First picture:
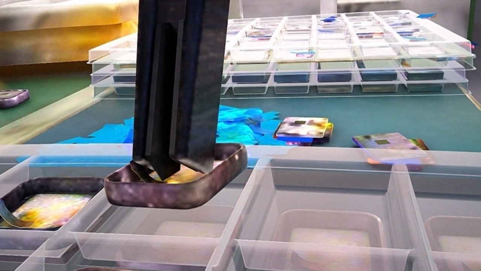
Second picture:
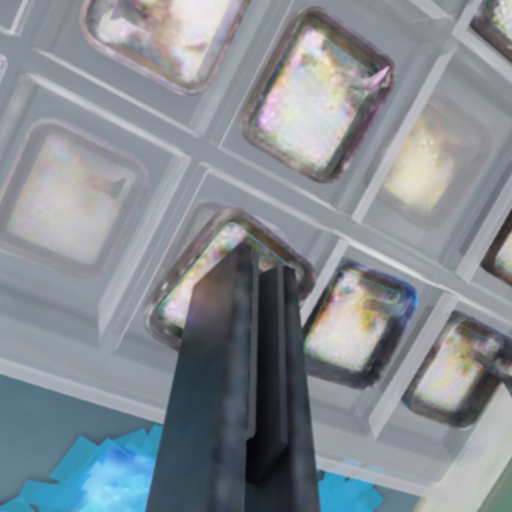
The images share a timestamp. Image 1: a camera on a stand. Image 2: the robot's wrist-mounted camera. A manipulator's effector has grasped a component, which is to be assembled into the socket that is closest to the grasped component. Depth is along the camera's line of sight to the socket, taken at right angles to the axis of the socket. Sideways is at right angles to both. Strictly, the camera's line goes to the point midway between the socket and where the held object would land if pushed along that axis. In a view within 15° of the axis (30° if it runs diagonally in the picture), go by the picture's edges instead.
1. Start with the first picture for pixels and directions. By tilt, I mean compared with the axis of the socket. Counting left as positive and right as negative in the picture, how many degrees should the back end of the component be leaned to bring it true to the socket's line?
-4°
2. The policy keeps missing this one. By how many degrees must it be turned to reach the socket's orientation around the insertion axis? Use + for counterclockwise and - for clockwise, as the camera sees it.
11°
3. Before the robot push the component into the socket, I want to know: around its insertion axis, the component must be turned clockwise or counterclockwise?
Counterclockwise
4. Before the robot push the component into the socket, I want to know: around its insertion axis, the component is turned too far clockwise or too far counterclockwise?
Too far clockwise
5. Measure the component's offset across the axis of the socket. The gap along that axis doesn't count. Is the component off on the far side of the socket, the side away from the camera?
No
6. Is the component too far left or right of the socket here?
right
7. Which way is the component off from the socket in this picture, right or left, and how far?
Right, 2.1 mm
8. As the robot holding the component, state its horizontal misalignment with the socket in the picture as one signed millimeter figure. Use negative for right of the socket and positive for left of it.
-2.1 mm
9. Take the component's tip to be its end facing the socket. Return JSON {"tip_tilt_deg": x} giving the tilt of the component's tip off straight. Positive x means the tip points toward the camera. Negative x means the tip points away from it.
{"tip_tilt_deg": 5}
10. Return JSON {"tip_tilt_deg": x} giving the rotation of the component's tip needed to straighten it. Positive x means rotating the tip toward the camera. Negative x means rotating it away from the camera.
{"tip_tilt_deg": -5}
